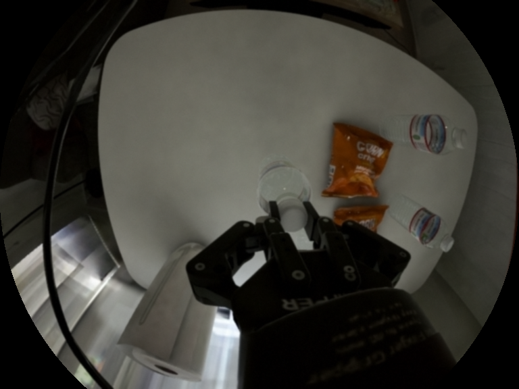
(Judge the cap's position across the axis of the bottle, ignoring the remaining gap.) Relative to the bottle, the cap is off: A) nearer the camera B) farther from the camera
B
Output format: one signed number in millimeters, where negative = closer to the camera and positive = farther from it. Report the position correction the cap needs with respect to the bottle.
-2.0
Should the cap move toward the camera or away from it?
toward
